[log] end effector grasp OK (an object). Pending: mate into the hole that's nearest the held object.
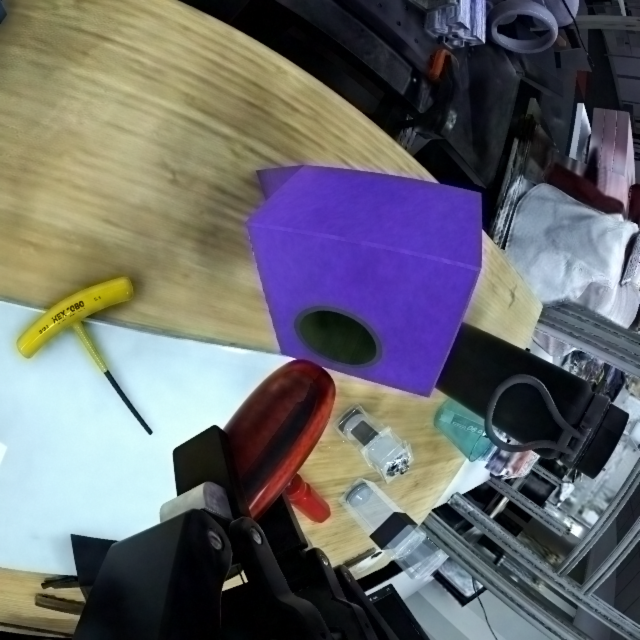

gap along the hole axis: 14.5 mm
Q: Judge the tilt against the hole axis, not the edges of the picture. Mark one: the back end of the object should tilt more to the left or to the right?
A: right
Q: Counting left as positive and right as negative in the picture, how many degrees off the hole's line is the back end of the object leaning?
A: 9°
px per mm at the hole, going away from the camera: 1.3
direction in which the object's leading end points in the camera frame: [0.53, -0.67, 0.52]
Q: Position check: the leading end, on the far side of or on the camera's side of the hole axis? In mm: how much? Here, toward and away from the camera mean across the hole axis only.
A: far side, 6.1 mm
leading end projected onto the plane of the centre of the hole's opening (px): (330, 344)
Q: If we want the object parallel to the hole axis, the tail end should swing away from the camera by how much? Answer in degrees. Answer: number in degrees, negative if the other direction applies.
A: -3
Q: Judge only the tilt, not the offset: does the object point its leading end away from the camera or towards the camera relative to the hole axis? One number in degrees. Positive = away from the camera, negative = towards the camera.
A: -3
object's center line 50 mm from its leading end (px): (247, 466)
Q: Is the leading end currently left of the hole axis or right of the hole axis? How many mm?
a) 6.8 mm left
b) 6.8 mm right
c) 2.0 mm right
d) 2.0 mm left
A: d
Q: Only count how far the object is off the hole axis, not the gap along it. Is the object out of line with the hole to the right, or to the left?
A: left
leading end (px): (317, 370)
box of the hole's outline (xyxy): [299, 310, 376, 364]
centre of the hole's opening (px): (337, 339)
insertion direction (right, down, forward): [0.38, -0.72, 0.58]
